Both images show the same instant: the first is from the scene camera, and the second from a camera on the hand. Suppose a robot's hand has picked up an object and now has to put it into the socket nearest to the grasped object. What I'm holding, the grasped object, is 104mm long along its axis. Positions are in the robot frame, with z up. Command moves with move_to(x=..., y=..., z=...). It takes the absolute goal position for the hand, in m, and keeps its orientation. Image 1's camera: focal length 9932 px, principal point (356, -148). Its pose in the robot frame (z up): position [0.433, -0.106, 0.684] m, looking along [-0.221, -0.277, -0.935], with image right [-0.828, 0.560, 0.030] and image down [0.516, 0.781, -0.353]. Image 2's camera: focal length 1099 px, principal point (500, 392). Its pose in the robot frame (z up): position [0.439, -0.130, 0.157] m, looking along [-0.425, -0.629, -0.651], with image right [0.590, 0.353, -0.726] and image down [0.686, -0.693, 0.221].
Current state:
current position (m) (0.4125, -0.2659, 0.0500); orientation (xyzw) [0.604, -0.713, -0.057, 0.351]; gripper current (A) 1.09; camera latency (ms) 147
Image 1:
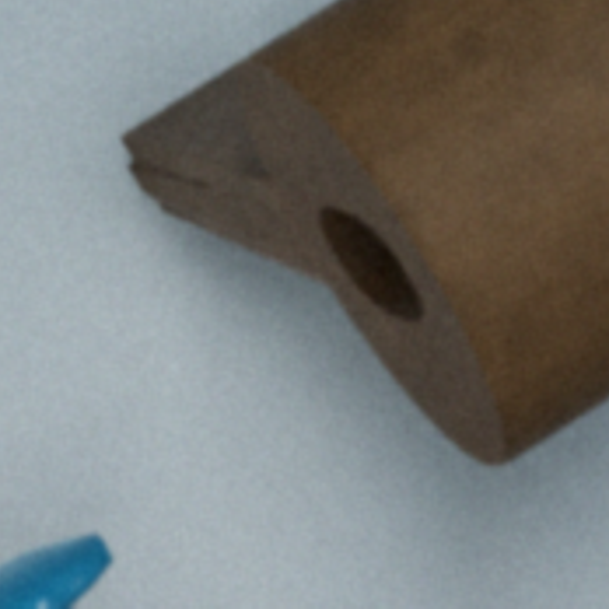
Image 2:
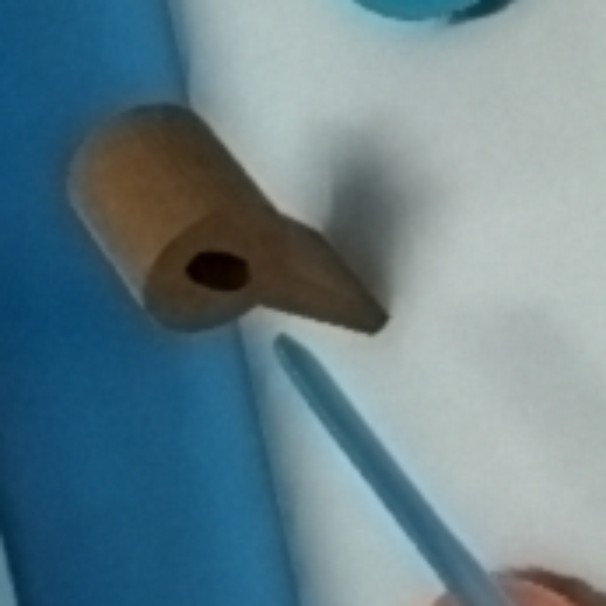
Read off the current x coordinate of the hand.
0.4125 m

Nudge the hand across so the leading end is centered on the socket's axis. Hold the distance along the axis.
move_to(x=0.4125, y=-0.2734, z=0.0463)
